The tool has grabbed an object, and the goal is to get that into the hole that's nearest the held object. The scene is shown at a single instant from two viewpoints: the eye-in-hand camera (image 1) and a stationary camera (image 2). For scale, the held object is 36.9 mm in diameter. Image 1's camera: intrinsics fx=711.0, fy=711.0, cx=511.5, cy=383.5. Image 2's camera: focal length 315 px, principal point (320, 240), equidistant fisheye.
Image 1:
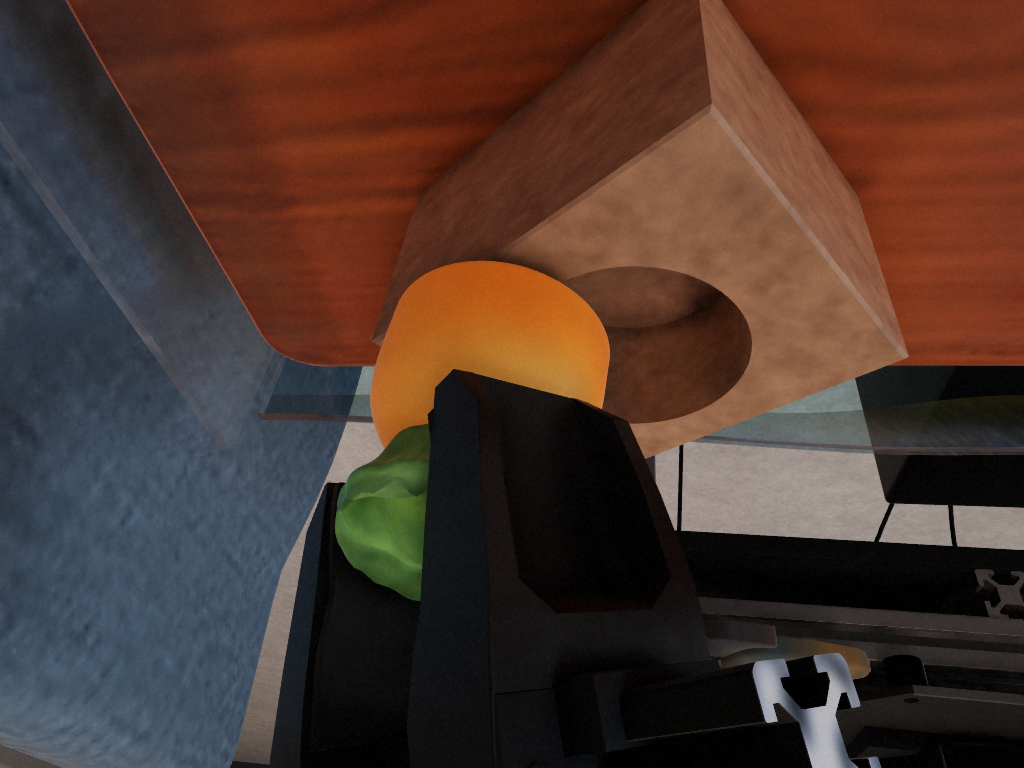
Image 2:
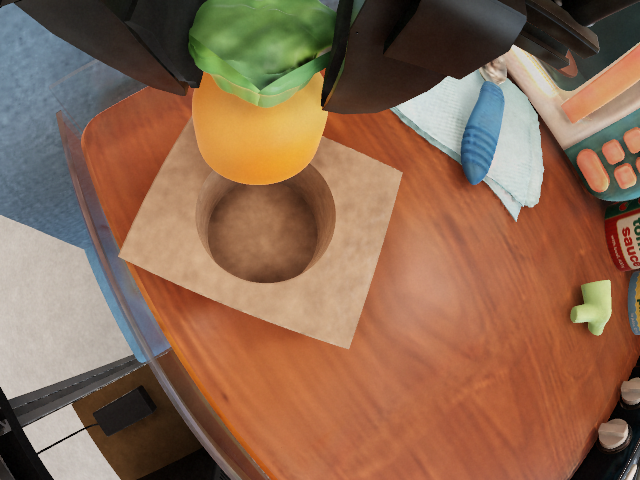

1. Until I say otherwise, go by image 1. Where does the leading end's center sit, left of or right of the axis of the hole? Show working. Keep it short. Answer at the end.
Leading end at (502, 339), hole at (630, 354)
Gap along the axis ≈ 4.9 mm
Pushed straight in, it lands at (505, 319)
Its miss has a component of 127.4 px left
Scale that way ≈ 5.65 px/mm
Offset = 127.4 / 5.65 = 22.5 mm
Final answer: Left
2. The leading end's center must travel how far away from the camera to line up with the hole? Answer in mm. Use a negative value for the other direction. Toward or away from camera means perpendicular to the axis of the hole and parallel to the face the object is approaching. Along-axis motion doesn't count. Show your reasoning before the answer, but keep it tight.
Image 1: leading end at (502, 339), hole at (630, 354)
Image 2: leading end at (258, 132), hole at (266, 211)
Let g be the gap along the axis, d the offset away from image 1's camera, and s the offset to the right in image 1
s ≈ -22.5 mm
In image 1 it looks -2.5 mm out along the axis: 0.74 g + 0.66 d + 0.08 s = -2.5
In image 2 it looks -6.6 mm across the axis (right is positive): -0.84 d + 0.54 s = -6.6
Solving: g = 4.9 mm, d = -6.6 mm
Final answer: 6.6
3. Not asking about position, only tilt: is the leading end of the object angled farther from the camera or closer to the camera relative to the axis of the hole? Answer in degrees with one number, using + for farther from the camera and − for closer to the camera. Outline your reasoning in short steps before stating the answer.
If it were straight, the object would be seen about 48° from end-on
It's seen about 47° from end-on
Its tail end leans 48 - 47 = 1° closer to the camera, so its leading end points farther from the camera
Final answer: 1
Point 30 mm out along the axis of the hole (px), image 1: (628, 500)
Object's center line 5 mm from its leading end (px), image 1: (496, 361)
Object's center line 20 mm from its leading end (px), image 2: (261, 87)
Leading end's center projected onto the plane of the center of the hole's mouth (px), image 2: (257, 140)
